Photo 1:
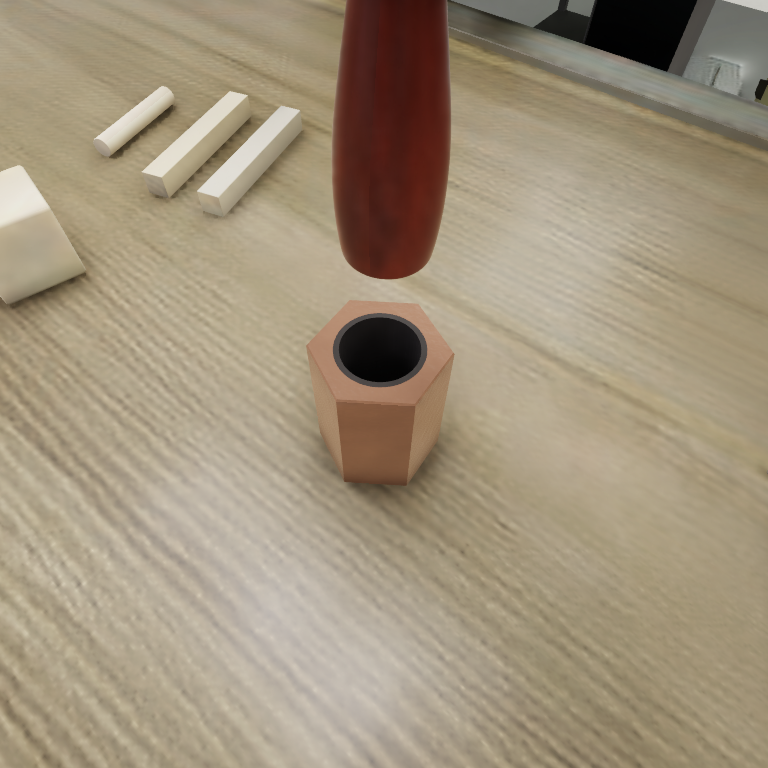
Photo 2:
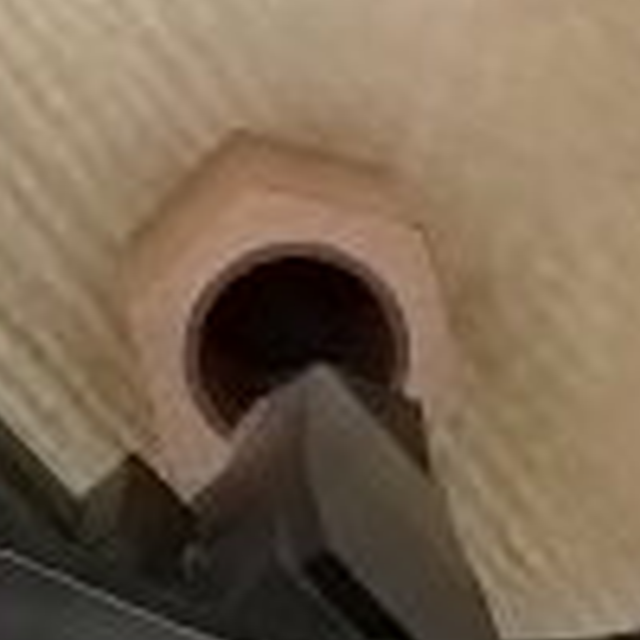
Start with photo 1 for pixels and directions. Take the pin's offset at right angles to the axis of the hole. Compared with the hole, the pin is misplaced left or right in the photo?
Right

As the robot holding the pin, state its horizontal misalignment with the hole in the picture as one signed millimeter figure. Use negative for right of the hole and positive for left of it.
-1.0 mm

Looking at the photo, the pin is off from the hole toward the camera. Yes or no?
Yes

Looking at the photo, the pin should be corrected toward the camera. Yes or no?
No
